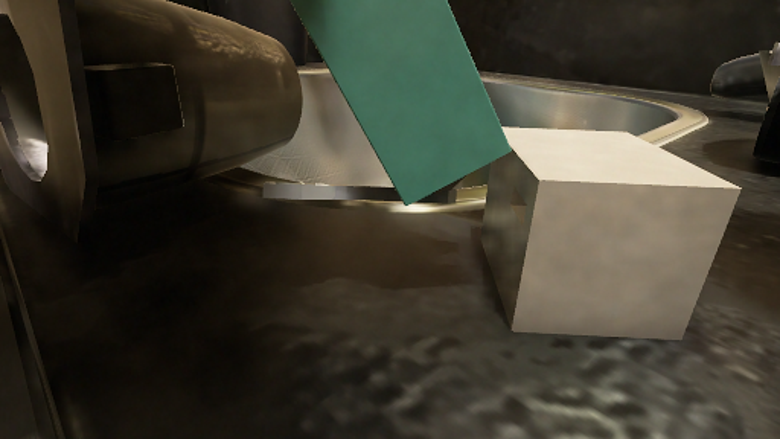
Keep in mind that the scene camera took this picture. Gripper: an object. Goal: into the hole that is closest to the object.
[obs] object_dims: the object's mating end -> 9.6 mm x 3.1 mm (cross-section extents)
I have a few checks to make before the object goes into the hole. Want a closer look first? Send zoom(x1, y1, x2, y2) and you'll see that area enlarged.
zoom(230, 0, 560, 330)
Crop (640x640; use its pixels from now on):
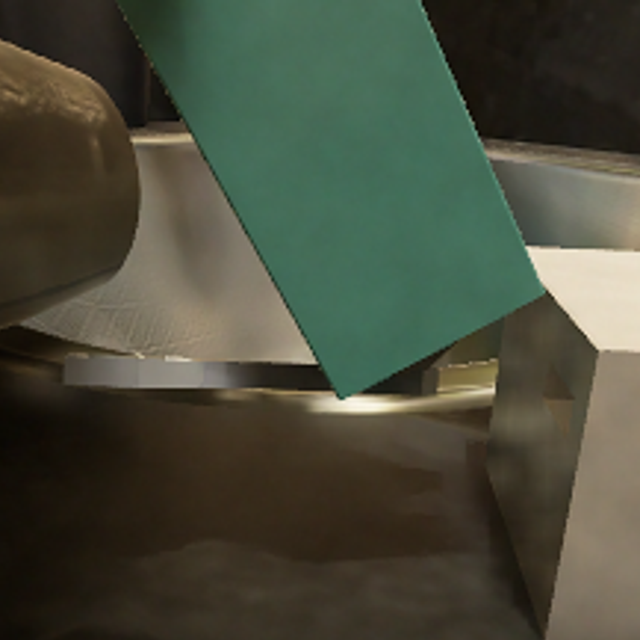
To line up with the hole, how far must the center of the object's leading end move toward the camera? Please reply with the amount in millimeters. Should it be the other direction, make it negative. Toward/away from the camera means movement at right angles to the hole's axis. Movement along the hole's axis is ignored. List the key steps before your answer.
Leading end at [436, 381], hole at [557, 397]
Gap along the axis ≈ 12.7 mm
Pushed straight in, it lands at [544, 386]
Its miss has a component of 13.3 px away from the camera
Scale that way ≈ 2.33 px/mm
Offset = 13.3 / 2.33 = 5.7 mm
Answer: 5.7
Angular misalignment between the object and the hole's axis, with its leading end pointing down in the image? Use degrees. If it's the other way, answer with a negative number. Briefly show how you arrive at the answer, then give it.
Leading end at [436, 381]
30 mm back along its center line: [184, 372]
If it were straight, that would be at [184, 370]
The difference has a component of 1.3 px down in the image
At about 8.45 px/mm, that's 1.3 / 8.45 = 0.2 mm
Its rear end leans asin(0.2 / 30) = 0° that way
Answer: 0
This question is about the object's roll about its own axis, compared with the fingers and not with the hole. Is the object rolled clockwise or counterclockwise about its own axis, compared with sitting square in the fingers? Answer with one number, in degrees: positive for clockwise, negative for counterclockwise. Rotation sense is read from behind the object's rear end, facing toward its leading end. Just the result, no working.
-13
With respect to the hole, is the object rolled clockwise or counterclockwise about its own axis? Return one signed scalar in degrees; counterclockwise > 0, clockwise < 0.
19
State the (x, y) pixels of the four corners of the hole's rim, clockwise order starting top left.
[549, 359], [574, 396], [566, 440], [543, 398]
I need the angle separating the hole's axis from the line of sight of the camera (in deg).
75 degrees
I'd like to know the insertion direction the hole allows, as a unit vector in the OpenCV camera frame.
[1.00, 0.04, -0.02]
